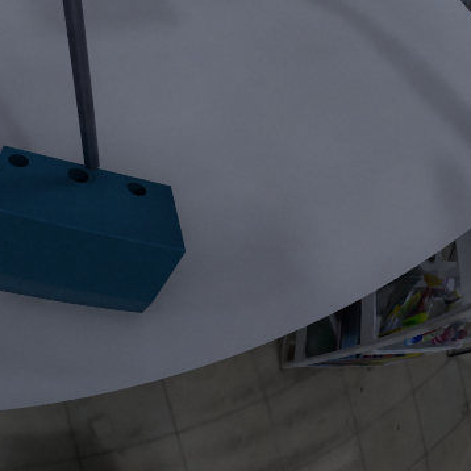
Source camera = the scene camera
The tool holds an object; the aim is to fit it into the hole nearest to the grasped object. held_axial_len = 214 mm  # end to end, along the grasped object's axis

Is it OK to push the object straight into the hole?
Not yet. Swing the object's back end 20° right and 8° farther from the camera, pivoting on its leading end. Shift the object 4.0 mm left and 1.7 mm closer to the camera. Then guide it straight in.
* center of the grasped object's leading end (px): [92, 165]
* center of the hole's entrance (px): [78, 175]
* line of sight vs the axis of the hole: 55°
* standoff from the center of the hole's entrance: 5.1 mm
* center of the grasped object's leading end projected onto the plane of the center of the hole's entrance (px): [88, 176]
